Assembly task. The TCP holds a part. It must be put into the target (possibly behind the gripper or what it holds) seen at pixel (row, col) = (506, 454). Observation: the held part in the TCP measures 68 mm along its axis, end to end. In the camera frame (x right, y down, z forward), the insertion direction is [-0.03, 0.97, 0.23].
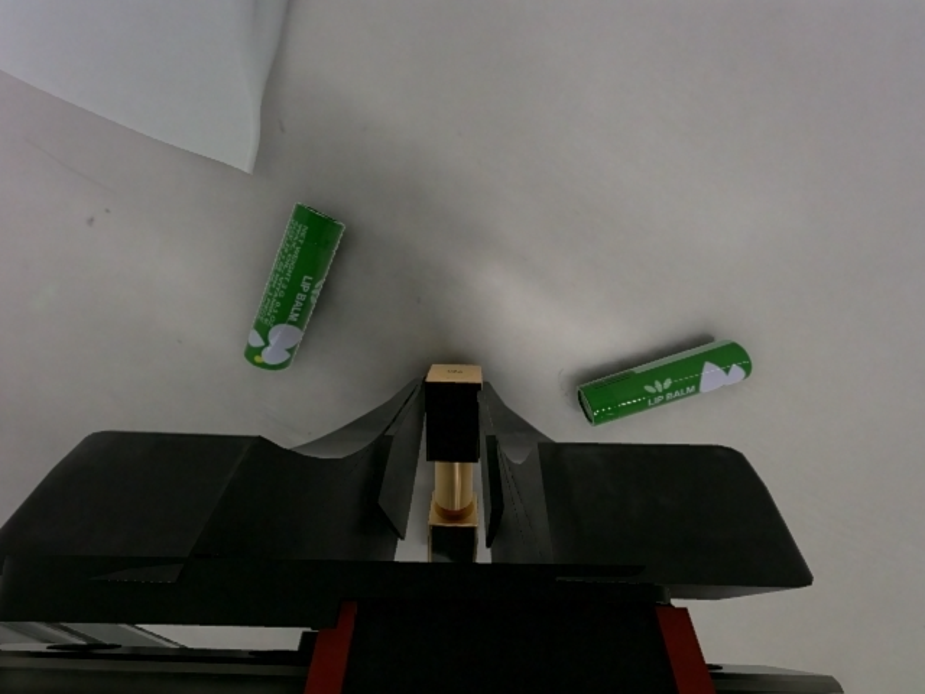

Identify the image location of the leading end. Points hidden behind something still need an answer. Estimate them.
[453, 506]

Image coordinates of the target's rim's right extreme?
[473, 506]

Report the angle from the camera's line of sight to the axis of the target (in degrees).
50.5°

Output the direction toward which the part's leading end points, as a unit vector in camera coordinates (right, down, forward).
[-0.02, 0.97, 0.25]

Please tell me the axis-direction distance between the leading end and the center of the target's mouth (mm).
1.1 mm

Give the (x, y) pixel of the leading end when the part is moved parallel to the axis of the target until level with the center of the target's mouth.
[453, 508]

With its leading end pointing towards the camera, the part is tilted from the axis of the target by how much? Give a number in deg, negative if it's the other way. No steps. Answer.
-0.9

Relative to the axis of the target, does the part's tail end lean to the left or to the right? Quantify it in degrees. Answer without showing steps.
left, 0.9°

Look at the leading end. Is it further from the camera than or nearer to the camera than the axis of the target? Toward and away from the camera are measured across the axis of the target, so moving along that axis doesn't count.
nearer

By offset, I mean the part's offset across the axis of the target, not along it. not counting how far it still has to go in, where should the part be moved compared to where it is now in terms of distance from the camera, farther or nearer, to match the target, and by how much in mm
farther, 1.6 mm

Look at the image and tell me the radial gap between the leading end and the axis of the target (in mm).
1.7 mm
